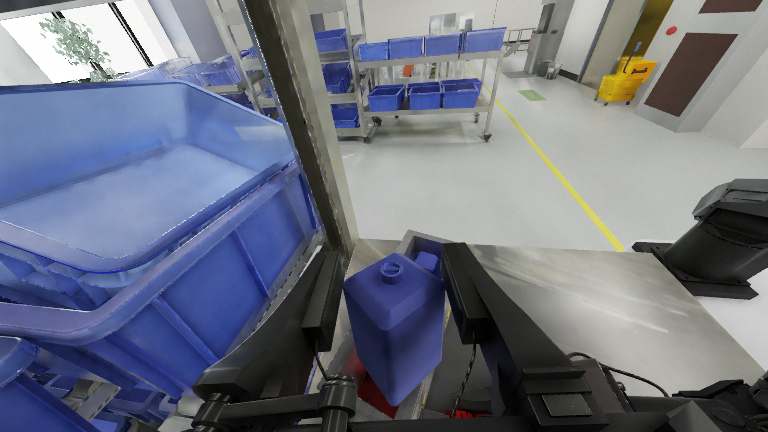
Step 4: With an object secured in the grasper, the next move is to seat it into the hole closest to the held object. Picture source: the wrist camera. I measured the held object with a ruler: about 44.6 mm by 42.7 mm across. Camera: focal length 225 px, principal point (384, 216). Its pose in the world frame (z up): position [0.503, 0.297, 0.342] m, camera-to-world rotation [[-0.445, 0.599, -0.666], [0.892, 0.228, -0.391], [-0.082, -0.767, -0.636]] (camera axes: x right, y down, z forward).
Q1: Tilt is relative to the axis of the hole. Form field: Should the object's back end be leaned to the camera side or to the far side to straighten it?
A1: The back end should be leaned 13° to the camera side.
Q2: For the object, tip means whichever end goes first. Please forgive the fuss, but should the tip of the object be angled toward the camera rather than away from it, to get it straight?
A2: No
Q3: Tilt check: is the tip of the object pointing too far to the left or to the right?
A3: left
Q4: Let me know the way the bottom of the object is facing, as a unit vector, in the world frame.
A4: [0.20, 0.10, -0.98]
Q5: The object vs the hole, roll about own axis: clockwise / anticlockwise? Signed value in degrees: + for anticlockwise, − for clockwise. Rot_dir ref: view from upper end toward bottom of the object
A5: -25
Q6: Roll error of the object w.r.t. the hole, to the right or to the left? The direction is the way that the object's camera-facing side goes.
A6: Left
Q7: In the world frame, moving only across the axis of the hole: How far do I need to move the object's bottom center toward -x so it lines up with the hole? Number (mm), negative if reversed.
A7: -6.9
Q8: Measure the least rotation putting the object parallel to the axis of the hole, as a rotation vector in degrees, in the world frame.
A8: [-6, 12, 0]
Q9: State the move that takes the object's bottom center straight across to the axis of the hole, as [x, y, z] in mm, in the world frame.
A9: [6.9, -12.8, 0.0]
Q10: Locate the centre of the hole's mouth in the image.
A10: (379, 362)
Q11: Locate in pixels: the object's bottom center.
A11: (398, 356)
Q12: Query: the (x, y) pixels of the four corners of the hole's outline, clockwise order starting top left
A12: (368, 320), (419, 344), (393, 420), (334, 382)
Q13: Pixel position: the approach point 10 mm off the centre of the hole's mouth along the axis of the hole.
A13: (377, 357)
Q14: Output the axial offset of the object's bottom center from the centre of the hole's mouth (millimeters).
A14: 9.6
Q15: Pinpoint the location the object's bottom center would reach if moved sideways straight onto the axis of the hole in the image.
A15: (377, 357)
